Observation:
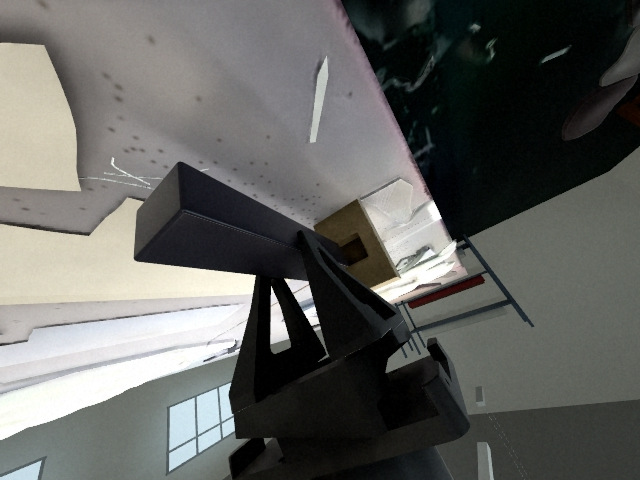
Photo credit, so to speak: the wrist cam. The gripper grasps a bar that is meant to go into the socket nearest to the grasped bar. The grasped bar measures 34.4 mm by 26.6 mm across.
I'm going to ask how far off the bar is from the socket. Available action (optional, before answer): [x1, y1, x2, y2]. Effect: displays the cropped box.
[200, 170, 390, 360]
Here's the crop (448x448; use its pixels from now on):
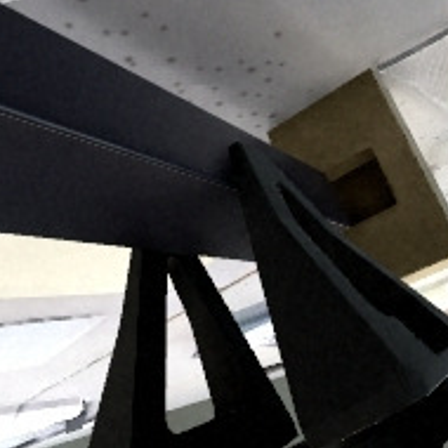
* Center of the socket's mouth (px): [347, 193]
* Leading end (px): [305, 219]
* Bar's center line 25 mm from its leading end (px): [275, 210]
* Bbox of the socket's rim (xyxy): [301, 145, 398, 241]
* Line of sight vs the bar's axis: 28°
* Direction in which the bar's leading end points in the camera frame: [0.50, 0.24, 0.83]
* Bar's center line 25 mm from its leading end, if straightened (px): [275, 210]
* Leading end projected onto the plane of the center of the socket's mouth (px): [312, 221]
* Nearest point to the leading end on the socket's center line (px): [341, 190]
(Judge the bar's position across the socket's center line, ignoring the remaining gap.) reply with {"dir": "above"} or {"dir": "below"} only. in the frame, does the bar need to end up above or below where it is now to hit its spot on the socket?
{"dir": "above"}
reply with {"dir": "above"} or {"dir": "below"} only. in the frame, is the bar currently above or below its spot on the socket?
{"dir": "below"}
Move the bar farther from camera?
No
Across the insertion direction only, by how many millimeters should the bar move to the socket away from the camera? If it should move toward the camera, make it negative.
-11 mm
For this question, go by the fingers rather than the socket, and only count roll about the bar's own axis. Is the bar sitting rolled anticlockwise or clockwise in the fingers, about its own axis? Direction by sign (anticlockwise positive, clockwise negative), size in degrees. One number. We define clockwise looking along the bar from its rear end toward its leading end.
-2
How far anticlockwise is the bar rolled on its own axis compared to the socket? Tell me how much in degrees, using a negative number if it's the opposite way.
4
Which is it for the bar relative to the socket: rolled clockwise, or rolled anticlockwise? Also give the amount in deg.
4° anticlockwise
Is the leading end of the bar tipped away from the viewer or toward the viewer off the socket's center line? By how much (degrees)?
0°
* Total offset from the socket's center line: 20 mm
